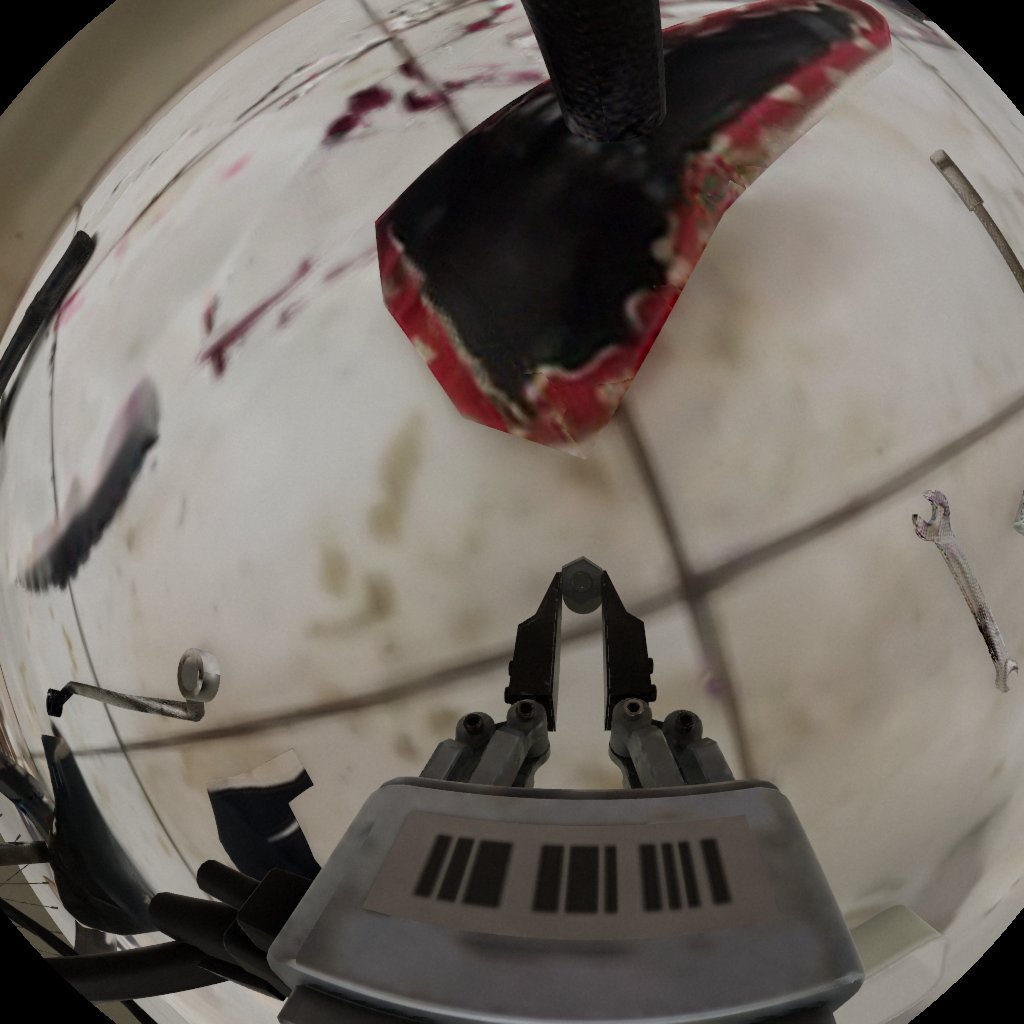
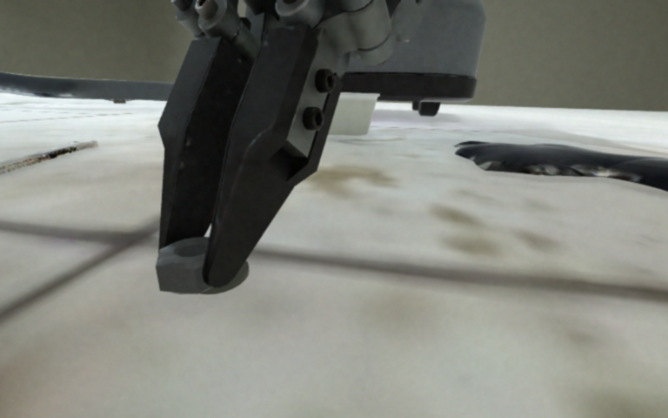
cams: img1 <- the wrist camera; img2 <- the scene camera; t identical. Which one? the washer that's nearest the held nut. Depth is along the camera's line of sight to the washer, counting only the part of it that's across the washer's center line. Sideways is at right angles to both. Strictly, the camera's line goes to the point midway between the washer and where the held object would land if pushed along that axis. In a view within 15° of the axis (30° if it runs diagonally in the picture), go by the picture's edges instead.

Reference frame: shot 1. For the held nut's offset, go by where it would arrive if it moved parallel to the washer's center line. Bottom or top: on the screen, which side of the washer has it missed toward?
top
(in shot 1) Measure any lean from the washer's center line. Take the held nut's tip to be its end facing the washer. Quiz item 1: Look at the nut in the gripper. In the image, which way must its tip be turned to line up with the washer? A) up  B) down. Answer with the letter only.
B
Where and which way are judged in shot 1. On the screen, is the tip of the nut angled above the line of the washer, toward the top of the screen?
Yes
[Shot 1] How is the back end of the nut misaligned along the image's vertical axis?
Tilted down
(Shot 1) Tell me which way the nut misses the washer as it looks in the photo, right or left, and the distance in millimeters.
Left, 1 millimeter
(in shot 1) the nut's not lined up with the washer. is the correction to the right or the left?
to the right
